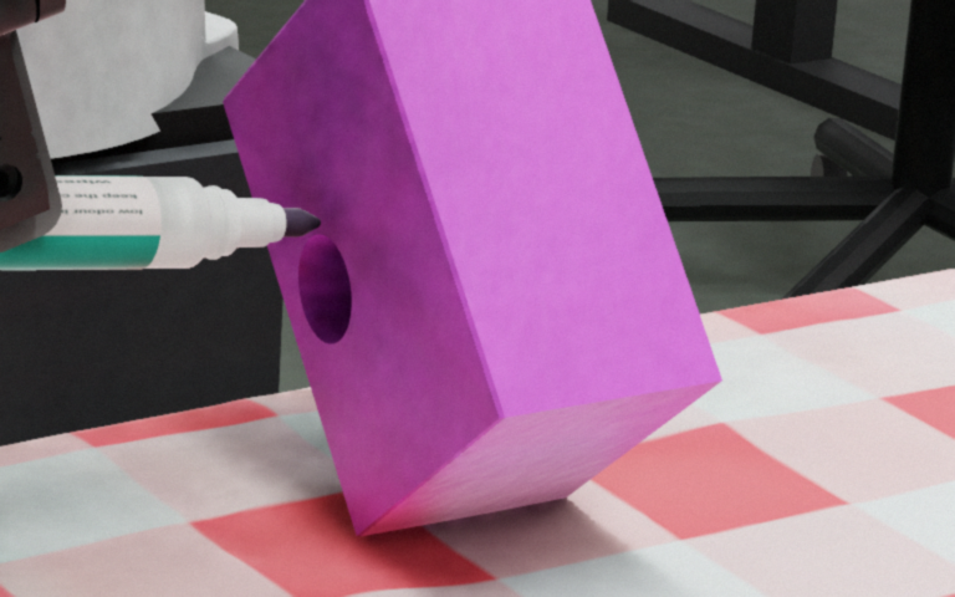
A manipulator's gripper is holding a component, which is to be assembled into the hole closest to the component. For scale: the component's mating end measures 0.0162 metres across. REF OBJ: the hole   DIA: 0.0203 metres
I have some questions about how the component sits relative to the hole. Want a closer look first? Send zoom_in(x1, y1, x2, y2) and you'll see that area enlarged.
zoom_in(30, 20, 440, 430)
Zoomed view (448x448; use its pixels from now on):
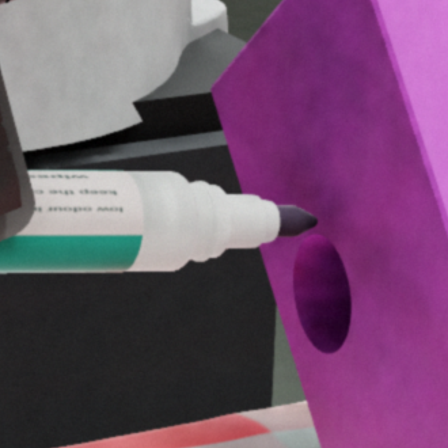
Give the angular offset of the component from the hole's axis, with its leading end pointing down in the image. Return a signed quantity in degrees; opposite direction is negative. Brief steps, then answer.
Leading end at [316, 221]
30 mm back along its center line: [154, 221]
If it were straight, that would be at [153, 242]
The difference has a component of 20.5 px up in the image
At about 6.17 px/mm, that's 20.5 / 6.17 = 3.3 mm
Its rear end leans asin(3.3 / 30) = 6° that way, so its leading end points down in the image
Answer: 6
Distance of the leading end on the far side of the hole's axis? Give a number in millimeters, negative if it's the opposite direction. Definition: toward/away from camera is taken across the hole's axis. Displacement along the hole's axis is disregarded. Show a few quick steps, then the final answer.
Leading end at [316, 221], hole at [321, 294]
Gap along the axis ≈ 1.5 mm
Pushed straight in, it lands at [324, 220]
Its miss has a component of 12.2 px towards the camera
Scale that way ≈ 2.79 px/mm
Offset = 12.2 / 2.79 = 4.4 mm
Answer: -4.4
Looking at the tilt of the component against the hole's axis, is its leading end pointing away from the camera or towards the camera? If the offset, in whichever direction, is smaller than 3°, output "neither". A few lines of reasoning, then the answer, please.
If it were straight, the component would be seen about 62° from end-on
It's seen about 60° from end-on
Its rear end leans 62 - 60 = 2° towards the camera, so its leading end points away from the camera
Answer: neither
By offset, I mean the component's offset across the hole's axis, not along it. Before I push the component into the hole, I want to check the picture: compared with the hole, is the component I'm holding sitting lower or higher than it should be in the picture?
higher
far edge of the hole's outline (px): [294, 297]
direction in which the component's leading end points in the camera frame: [0.84, -0.01, 0.53]
